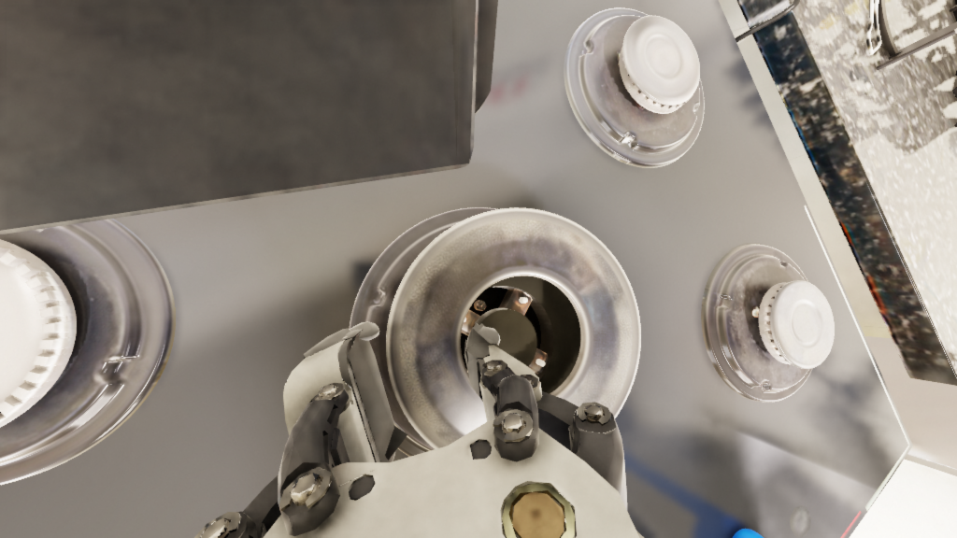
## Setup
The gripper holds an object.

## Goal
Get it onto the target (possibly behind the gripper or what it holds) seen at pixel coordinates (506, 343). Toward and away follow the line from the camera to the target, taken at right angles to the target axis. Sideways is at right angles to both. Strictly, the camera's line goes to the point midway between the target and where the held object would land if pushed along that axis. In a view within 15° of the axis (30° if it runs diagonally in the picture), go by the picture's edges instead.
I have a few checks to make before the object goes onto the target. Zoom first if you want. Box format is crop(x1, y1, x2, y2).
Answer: crop(380, 130, 760, 510)
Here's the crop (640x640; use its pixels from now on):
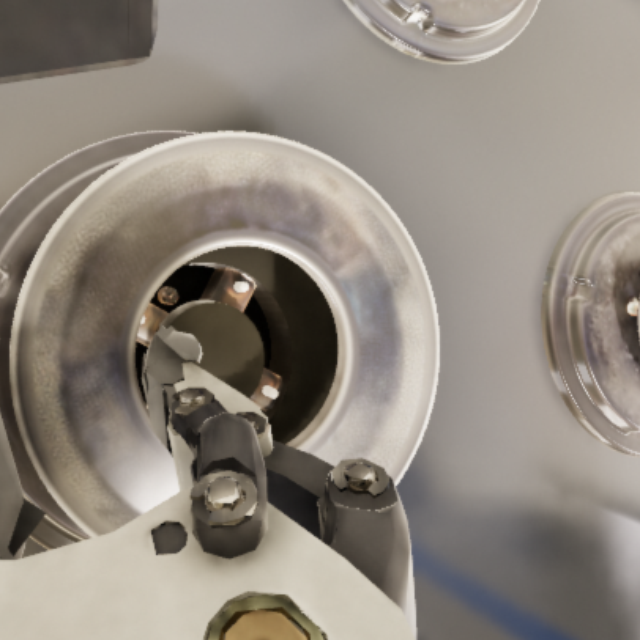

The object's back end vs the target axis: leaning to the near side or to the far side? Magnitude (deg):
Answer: 3° to the near side

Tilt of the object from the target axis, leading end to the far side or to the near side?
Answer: Far side

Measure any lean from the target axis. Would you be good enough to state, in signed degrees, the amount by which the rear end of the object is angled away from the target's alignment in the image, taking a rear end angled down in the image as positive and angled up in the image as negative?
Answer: +5°

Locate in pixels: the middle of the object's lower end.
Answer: (239, 351)

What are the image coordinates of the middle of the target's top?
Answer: (212, 359)

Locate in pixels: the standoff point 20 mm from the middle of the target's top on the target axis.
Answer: (234, 369)

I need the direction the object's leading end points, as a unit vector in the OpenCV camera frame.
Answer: [-0.18, 0.03, 0.98]

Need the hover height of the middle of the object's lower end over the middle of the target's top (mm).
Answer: 23

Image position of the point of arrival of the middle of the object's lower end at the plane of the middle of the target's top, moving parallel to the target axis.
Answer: (214, 342)

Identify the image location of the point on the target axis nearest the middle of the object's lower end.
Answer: (237, 370)

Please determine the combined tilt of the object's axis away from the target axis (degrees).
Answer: 6
